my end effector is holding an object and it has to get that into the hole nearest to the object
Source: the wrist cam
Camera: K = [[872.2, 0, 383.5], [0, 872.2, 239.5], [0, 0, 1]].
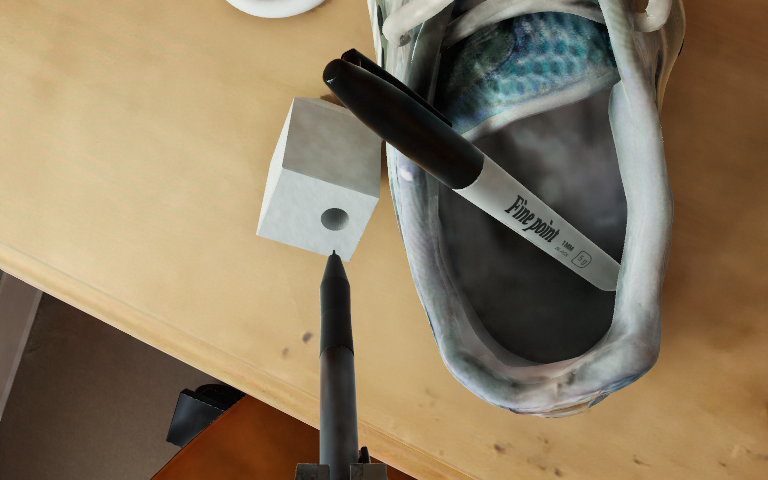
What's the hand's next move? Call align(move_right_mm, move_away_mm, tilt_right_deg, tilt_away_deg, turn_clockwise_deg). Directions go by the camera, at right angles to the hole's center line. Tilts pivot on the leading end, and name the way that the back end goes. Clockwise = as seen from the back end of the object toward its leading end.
align(-0.5, -2.3, -4, 6, 0)
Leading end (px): [333, 250]
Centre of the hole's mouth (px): [335, 219]
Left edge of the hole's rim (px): [320, 218]
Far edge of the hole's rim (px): [334, 230]
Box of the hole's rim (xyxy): [320, 207, 349, 230]
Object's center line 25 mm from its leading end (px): [336, 298]
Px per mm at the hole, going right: 3.2
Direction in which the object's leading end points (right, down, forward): [-0.08, -0.54, 0.84]
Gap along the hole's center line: 1.25 cm
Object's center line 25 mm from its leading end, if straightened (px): [329, 305]
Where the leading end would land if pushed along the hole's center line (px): [335, 225]
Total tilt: 8 deg
